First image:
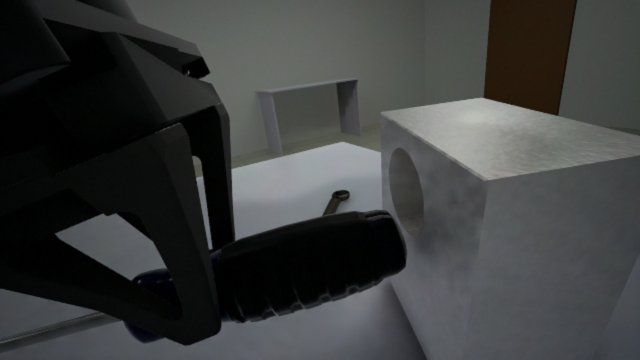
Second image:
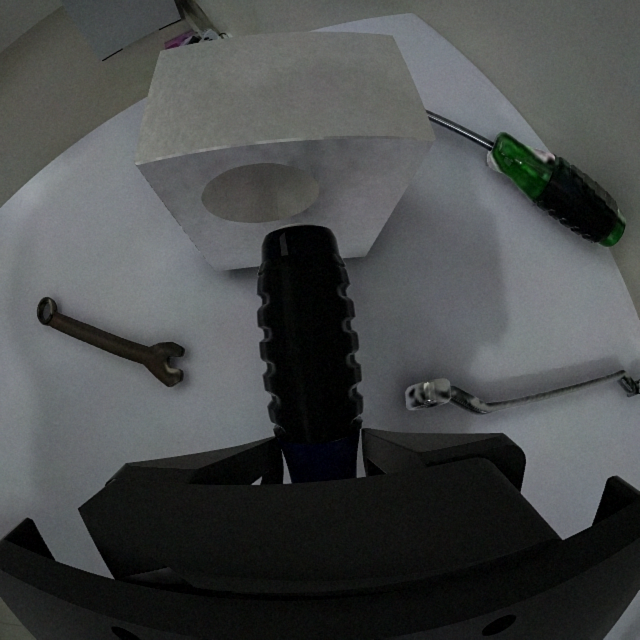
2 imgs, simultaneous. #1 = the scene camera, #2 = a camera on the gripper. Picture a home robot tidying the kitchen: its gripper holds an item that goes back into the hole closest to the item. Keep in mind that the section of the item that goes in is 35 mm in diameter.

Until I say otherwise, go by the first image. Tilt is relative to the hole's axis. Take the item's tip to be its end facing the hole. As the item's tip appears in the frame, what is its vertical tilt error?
Tip tilted up
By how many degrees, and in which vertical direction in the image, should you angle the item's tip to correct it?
6° down
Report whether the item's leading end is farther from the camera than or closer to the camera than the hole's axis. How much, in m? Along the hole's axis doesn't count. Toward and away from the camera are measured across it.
closer, 0.001 m
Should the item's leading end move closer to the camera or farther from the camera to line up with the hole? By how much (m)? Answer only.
farther, 0.001 m
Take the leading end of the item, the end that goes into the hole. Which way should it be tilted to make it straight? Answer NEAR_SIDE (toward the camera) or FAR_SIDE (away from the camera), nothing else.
FAR_SIDE
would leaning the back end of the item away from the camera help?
no
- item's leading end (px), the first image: [400, 237]
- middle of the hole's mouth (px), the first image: [404, 191]
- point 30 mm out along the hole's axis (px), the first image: [337, 202]
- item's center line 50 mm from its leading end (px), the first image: [287, 268]
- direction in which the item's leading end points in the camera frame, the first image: [0.97, -0.26, 0.01]
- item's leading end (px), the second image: [297, 228]
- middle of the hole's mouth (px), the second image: [260, 197]
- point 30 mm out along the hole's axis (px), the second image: [266, 283]
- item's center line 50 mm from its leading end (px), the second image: [311, 366]
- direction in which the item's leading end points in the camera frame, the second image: [-0.10, -0.99, 0.02]
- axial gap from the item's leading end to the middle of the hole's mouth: 0.006 m
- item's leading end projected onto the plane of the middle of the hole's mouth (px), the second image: [296, 213]
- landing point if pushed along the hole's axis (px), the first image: [414, 234]
